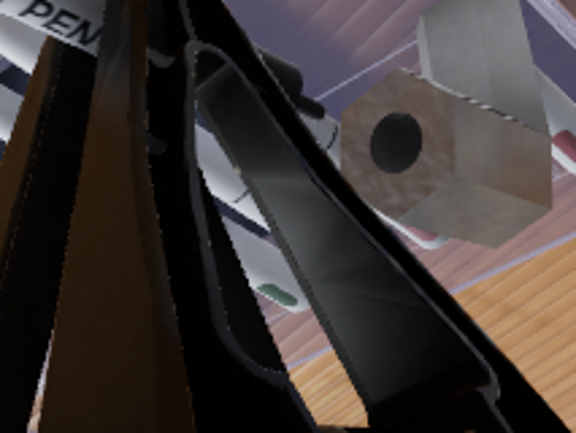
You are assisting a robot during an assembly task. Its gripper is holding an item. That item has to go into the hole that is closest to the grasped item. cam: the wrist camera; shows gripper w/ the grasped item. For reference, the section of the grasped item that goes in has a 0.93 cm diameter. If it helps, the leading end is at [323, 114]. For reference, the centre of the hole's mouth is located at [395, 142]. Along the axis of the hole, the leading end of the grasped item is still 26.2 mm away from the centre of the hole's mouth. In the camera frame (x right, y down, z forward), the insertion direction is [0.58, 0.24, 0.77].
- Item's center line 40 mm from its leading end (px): [111, 14]
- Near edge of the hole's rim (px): [420, 151]
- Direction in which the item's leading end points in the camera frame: [0.67, 0.34, 0.66]
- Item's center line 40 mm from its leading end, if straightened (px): [131, 45]
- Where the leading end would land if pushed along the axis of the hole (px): [416, 148]
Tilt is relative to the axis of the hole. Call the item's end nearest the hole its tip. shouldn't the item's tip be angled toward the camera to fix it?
no
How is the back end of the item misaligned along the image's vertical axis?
Tilted up
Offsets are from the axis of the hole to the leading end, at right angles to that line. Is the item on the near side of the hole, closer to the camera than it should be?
Yes
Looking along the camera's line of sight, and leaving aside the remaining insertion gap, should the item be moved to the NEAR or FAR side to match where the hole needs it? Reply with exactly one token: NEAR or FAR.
FAR
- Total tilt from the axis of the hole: 10°
